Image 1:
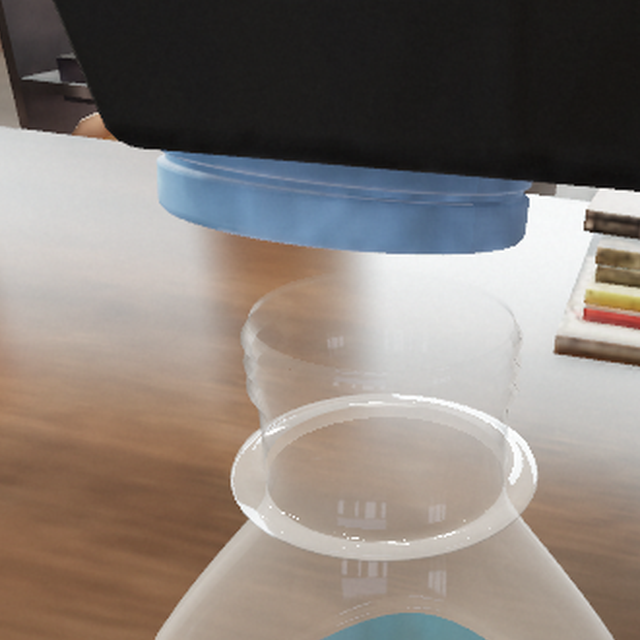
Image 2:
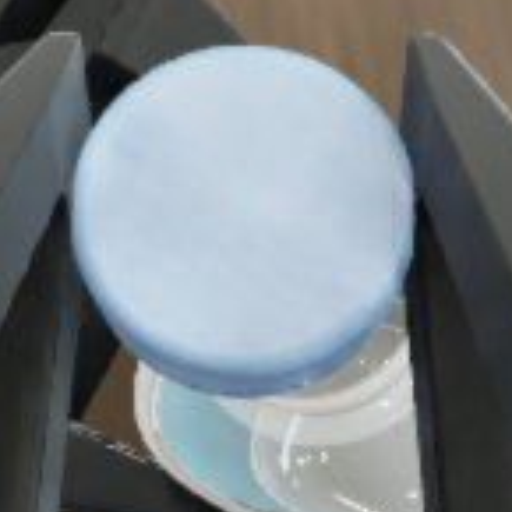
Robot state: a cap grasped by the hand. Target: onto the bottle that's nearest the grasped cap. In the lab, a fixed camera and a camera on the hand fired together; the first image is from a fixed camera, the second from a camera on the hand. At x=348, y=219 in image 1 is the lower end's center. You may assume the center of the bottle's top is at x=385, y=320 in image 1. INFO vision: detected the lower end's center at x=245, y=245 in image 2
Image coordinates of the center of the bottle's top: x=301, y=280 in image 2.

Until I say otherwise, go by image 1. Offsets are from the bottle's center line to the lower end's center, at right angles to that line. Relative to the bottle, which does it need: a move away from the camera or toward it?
away

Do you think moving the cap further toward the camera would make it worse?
Yes
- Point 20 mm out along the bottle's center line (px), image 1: x=385, y=93
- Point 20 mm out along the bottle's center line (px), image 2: x=272, y=235

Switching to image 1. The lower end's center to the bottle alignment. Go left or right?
Right

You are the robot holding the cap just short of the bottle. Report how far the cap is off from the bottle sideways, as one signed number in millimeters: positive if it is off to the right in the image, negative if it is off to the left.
-3.2 mm

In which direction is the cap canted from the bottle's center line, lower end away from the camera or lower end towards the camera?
Towards

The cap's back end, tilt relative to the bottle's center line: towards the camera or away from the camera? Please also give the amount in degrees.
8.4° away
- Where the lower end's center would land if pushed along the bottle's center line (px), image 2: x=262, y=267
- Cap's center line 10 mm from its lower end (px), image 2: x=243, y=218
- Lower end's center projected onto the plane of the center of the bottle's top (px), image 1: x=351, y=333

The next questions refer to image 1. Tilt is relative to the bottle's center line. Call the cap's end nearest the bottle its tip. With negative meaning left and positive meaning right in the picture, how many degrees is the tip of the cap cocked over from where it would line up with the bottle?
-3.9°
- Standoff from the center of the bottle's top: 10.4 mm
